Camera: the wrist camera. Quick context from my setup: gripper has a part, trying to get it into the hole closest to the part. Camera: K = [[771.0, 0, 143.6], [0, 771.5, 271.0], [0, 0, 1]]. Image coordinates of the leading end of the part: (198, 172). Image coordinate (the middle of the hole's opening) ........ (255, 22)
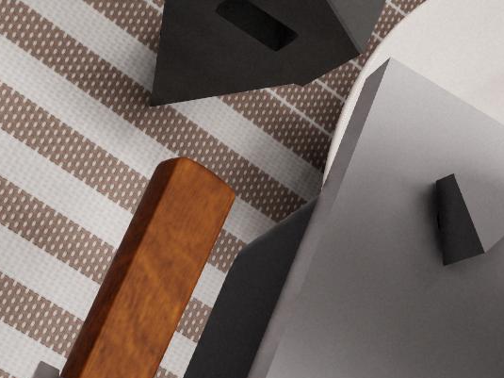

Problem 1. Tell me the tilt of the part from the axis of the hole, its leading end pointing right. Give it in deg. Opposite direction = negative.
0

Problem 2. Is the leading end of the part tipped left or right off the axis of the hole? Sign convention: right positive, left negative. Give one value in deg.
0

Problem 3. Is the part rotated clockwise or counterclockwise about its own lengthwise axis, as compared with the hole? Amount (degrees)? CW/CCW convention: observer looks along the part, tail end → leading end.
Clockwise, 3°

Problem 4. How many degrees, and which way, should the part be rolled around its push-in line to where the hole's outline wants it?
3° counterclockwise.

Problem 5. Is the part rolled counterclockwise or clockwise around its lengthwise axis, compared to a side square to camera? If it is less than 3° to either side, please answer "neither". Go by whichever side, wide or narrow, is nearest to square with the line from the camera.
Clockwise

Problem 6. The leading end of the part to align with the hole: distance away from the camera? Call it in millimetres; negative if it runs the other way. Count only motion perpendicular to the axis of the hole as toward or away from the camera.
-2

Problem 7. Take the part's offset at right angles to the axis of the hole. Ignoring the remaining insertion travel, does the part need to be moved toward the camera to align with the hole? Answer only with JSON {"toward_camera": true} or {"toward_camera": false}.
{"toward_camera": true}

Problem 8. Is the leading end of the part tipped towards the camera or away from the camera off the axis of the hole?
Away

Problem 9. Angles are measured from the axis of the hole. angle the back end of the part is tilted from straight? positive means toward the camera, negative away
+4°
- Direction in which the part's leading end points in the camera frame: [0.41, -0.88, 0.25]
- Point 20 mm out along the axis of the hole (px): (218, 103)
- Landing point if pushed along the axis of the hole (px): (264, 31)
